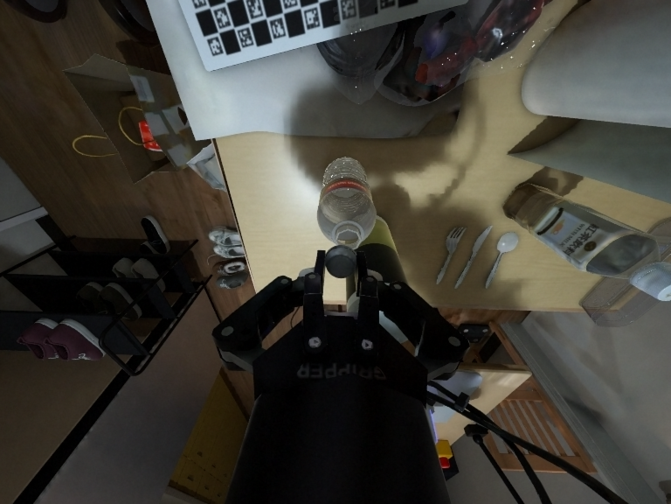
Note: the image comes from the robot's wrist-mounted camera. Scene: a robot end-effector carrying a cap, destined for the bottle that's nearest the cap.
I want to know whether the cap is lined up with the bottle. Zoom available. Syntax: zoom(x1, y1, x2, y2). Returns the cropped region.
zoom(290, 190, 390, 290)
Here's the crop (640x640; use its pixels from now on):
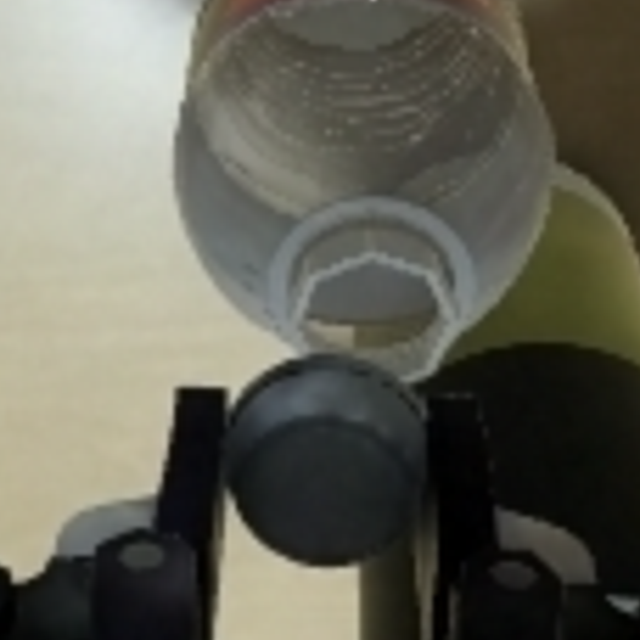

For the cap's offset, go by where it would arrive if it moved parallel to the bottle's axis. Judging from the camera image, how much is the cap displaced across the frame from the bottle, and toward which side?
7 mm toward the left

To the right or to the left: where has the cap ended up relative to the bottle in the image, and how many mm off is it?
To the left, 7 mm

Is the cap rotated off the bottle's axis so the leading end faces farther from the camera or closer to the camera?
Farther

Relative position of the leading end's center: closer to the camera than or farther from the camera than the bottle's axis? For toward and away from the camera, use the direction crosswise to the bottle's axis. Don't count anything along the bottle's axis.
Farther
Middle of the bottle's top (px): [372, 326]
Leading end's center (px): [327, 447]
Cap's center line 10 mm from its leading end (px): [327, 487]
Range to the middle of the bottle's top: 20.3 cm
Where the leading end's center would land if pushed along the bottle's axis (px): [328, 384]
